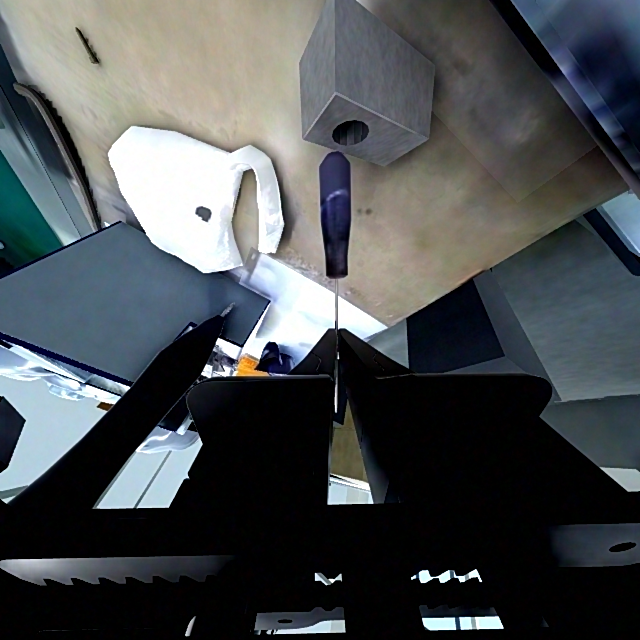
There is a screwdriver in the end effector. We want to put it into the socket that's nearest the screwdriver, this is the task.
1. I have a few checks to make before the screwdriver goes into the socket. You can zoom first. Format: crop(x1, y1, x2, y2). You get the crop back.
crop(230, 80, 430, 280)
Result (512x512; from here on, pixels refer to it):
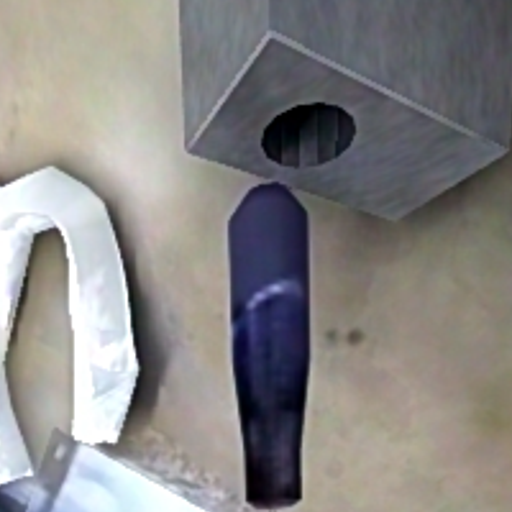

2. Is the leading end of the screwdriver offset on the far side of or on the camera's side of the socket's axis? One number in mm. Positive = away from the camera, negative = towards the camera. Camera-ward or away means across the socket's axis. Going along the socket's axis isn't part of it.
4

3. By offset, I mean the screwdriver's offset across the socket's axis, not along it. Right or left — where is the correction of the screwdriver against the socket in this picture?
Right

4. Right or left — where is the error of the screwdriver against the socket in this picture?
Left

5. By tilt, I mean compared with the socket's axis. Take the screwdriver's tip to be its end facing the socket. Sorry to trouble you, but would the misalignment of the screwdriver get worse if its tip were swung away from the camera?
Yes
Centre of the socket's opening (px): (308, 138)
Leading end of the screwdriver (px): (268, 199)
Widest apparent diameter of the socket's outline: 96 px
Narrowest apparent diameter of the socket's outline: 62 px
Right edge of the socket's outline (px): (356, 133)
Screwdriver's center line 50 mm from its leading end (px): (271, 471)
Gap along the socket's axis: 7 mm
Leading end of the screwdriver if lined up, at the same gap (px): (307, 182)
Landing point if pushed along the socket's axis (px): (267, 158)
